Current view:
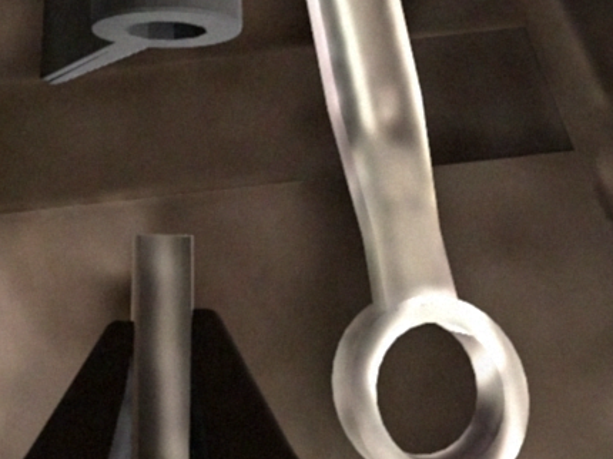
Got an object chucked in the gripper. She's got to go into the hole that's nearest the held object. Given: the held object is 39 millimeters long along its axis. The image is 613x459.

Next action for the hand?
Shift the object 1.7 mm closer to the camera. Then push it straight in.
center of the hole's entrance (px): (166, 31)
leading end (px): (163, 235)
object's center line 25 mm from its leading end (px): (161, 445)
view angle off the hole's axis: 76.2 deg
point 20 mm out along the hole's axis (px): (164, 178)
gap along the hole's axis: 27.2 mm
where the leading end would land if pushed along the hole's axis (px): (164, 33)
